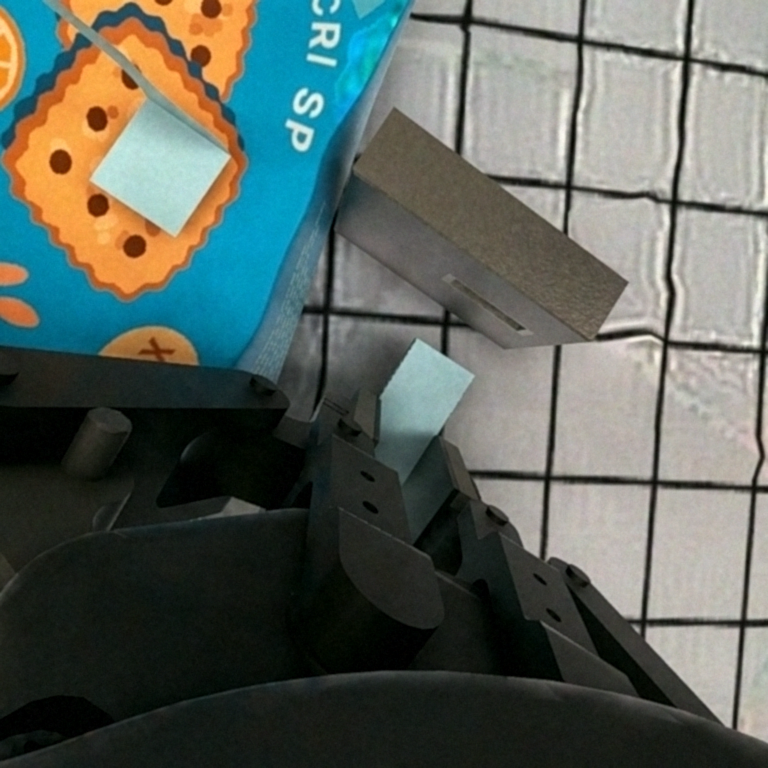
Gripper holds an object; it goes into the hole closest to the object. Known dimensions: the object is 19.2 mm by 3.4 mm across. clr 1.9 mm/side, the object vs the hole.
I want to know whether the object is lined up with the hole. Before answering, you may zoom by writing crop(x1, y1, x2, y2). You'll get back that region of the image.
crop(330, 200, 630, 500)
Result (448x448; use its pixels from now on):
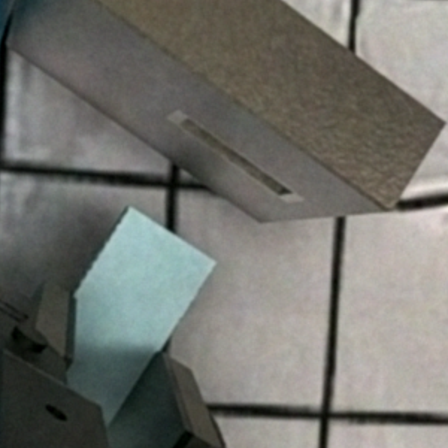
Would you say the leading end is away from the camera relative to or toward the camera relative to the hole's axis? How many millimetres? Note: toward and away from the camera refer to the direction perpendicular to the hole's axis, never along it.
5 mm away
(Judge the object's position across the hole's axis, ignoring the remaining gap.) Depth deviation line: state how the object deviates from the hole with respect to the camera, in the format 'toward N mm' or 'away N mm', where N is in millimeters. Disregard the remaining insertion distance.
away 5 mm
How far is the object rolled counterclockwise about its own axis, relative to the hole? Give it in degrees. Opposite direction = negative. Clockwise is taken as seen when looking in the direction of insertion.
-1
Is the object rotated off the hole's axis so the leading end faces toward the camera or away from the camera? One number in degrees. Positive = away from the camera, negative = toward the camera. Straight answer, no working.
-6
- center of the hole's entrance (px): (234, 158)
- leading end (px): (172, 234)
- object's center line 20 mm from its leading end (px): (113, 326)
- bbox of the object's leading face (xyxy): [126, 205, 217, 262]
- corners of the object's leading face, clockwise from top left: (126, 205), (130, 206), (217, 262), (212, 260)
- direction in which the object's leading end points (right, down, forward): [0.53, -0.84, -0.04]
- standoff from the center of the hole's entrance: 17 mm
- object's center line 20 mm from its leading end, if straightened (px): (112, 326)
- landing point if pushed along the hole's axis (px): (220, 158)
